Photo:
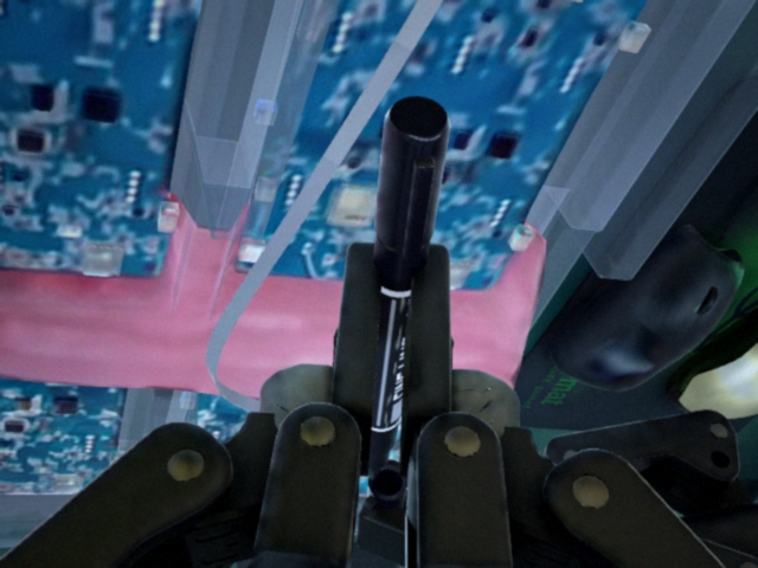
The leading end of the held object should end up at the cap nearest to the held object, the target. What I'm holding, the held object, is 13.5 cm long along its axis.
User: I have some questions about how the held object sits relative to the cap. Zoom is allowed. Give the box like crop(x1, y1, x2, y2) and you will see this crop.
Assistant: crop(310, 390, 430, 510)
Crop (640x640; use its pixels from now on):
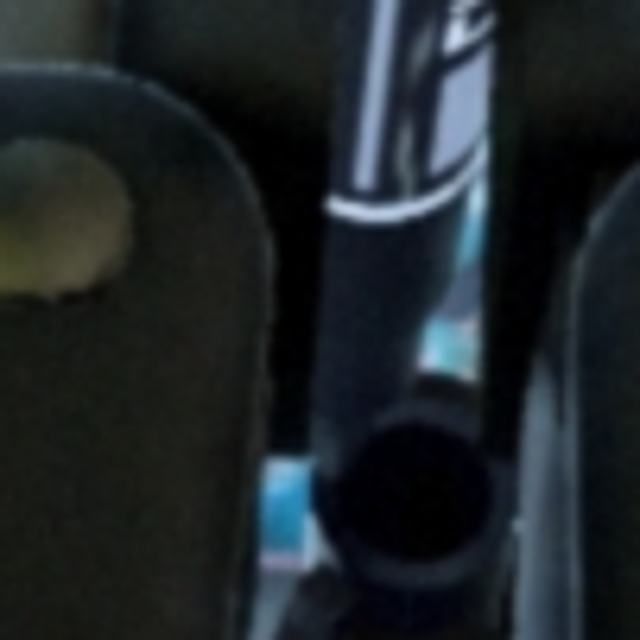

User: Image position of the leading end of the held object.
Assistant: (329, 470)

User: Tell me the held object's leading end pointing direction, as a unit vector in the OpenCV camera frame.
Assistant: [-0.06, 0.58, 0.81]

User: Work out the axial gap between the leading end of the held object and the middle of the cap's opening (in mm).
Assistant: 0.8

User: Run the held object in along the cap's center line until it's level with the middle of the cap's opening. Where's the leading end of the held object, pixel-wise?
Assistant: (329, 478)

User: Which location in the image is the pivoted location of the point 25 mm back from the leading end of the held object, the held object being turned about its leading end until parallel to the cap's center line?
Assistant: (362, 211)

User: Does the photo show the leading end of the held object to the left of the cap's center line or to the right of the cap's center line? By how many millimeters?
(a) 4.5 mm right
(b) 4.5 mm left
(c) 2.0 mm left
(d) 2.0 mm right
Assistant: b

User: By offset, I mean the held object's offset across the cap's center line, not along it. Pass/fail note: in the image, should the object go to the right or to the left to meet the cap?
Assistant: To the right

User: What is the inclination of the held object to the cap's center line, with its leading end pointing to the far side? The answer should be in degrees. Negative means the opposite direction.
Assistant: 6
